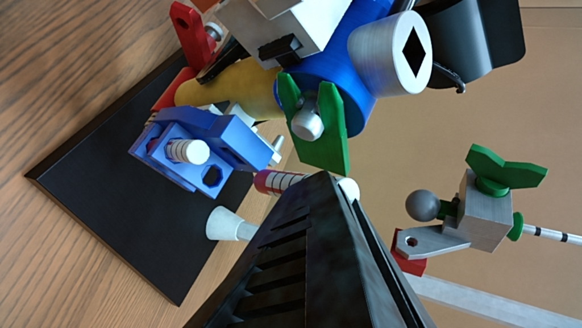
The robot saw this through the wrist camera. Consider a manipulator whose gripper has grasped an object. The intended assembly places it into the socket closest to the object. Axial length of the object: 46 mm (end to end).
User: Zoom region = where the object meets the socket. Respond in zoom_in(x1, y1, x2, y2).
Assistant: zoom_in(180, 90, 330, 240)
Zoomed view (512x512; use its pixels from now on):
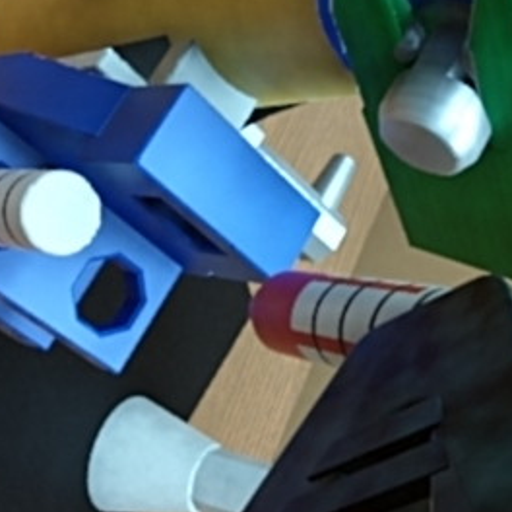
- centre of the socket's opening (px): [109, 294]
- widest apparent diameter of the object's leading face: 72 px
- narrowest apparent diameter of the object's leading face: 64 px
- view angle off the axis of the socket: 29 degrees
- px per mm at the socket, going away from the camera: 6.7
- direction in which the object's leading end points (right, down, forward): [-0.53, -0.04, 0.84]
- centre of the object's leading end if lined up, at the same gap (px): [272, 327]
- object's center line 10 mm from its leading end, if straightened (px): [337, 320]
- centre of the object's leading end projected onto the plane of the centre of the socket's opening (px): [114, 281]
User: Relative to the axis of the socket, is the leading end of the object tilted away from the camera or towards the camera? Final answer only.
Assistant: away
